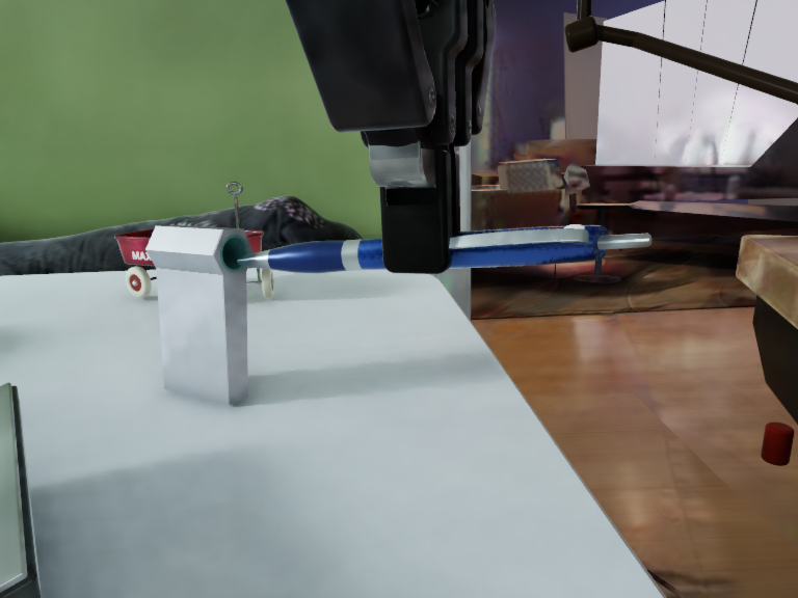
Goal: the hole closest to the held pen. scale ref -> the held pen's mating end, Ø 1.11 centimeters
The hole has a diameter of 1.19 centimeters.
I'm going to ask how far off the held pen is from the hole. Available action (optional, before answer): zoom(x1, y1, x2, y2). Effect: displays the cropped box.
zoom(190, 190, 330, 330)
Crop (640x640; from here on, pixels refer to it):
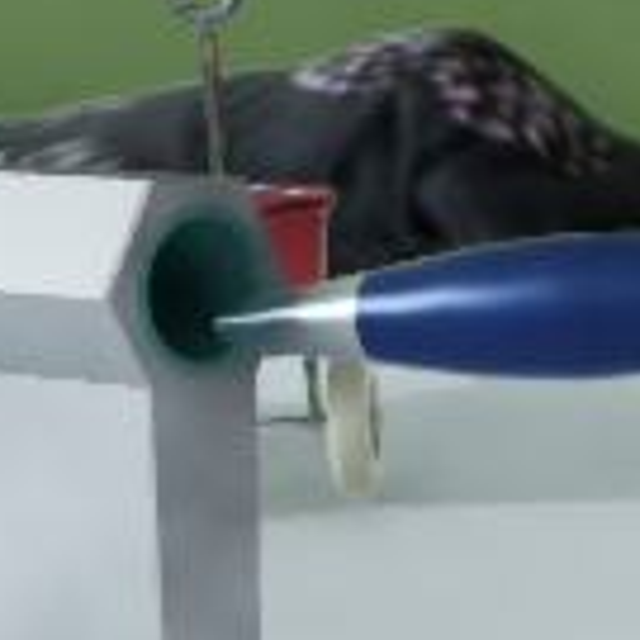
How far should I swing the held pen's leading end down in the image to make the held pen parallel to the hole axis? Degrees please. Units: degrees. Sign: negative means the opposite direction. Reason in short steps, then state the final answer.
Leading end at [224, 325]
30 mm back along its center line: [546, 308]
If it were straight, that would be at [517, 352]
The difference has a component of 45.7 px up in the image
At about 12.96 px/mm, that's 45.7 / 12.96 = 3.5 mm
Its back end leans asin(3.5 / 30) = 7° that way, so its leading end points down in the image
Answer: -7
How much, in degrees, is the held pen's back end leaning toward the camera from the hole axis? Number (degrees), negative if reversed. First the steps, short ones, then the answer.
If it were straight, the held pen would be seen about 46° from end-on
It's seen about 54° from end-on
Its back end leans 54 - 46 = 8° away from the camera, so its leading end points toward the camera
Answer: -8
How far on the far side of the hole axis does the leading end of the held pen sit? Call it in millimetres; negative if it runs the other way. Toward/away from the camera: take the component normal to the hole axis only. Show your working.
Leading end at [224, 325], hole at [202, 290]
Gap along the axis ≈ 0.5 mm
Pushed straight in, it lands at [220, 325]
Its miss has a component of 20.4 px away from the camera
Scale that way ≈ 8.88 px/mm
Offset = 20.4 / 8.88 = 2.3 mm
Answer: +2.3
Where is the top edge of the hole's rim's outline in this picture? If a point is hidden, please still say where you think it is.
[207, 216]
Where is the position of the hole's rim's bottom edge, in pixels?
[197, 363]
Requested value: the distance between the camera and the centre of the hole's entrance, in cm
21.8 cm
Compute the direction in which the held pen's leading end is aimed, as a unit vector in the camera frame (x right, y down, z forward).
[-0.94, 0.02, 0.35]
